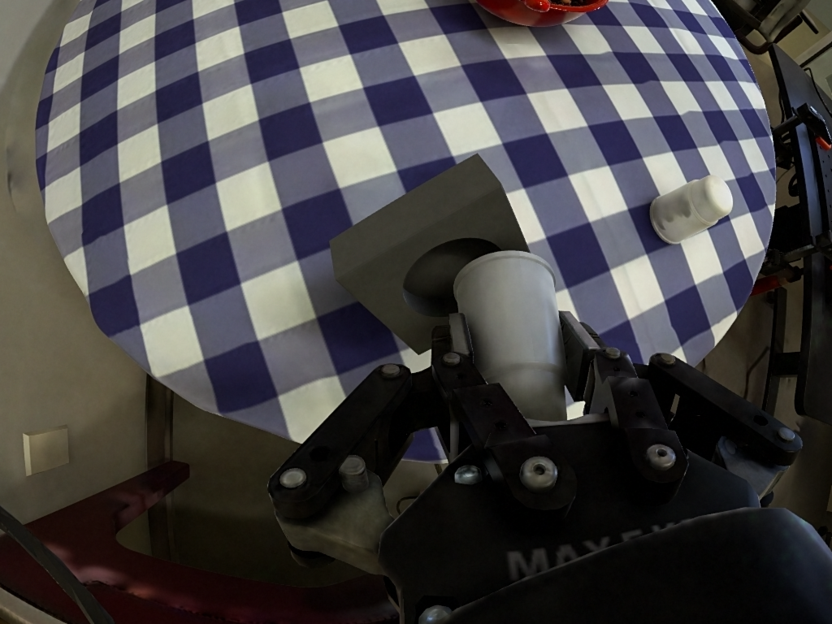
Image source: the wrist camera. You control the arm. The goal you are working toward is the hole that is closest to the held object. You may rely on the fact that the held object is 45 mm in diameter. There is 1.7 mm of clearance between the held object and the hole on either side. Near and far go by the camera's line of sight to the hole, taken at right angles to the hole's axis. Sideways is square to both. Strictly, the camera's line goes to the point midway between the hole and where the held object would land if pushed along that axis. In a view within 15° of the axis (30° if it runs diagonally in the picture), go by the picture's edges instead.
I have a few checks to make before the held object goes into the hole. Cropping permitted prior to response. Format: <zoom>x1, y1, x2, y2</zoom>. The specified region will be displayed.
<zoom>350, 150, 670, 470</zoom>
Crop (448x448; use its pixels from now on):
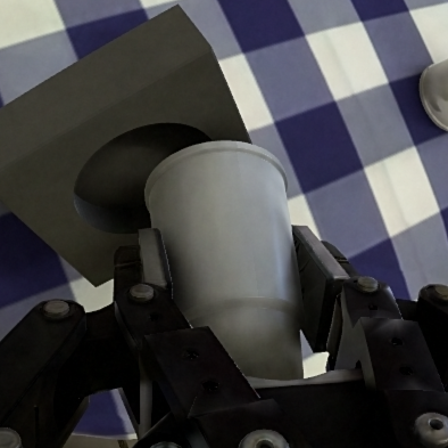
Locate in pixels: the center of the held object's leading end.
(216, 189)
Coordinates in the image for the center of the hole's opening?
(148, 183)
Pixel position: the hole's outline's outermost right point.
(216, 149)
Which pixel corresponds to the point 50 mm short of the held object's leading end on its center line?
(235, 337)
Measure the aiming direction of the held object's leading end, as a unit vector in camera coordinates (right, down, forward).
[0.01, -0.82, 0.57]
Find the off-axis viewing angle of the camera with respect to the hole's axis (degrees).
49°
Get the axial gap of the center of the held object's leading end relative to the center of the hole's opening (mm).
9 mm
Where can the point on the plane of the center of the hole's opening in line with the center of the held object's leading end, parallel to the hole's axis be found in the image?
(205, 170)
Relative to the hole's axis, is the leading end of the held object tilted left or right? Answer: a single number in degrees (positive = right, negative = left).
16
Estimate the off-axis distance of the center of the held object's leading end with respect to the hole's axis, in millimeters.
20 mm
